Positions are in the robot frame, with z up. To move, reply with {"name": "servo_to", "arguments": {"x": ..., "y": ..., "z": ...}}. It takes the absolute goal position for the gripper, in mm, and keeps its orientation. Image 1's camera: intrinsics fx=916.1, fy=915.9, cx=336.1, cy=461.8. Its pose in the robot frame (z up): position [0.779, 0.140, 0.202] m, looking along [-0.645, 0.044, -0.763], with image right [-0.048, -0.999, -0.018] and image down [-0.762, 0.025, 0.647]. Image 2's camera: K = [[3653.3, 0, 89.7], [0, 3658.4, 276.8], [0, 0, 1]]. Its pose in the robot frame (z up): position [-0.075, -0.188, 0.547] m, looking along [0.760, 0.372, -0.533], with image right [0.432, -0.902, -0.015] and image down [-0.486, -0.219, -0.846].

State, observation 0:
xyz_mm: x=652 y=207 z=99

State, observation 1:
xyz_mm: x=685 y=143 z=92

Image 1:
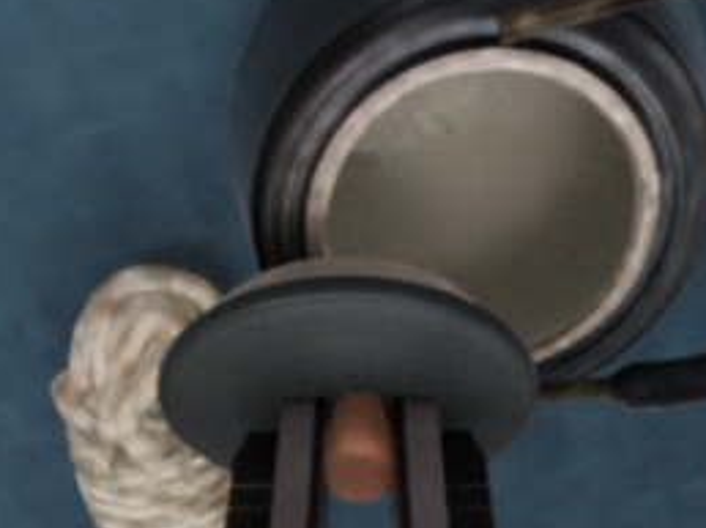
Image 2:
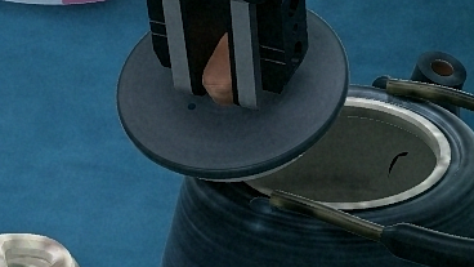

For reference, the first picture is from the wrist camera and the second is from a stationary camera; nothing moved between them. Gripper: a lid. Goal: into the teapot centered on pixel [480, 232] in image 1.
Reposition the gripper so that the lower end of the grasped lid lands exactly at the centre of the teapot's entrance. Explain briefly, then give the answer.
Now at x=685 y=143 z=92
Move by x=14 y=-23 z=-14
x: 685 + 14 = 699
y: 143 - 23 = 120
z: 92 - 14 = 78
Answer: {"name": "servo_to", "arguments": {"x": 699, "y": 120, "z": 78}}
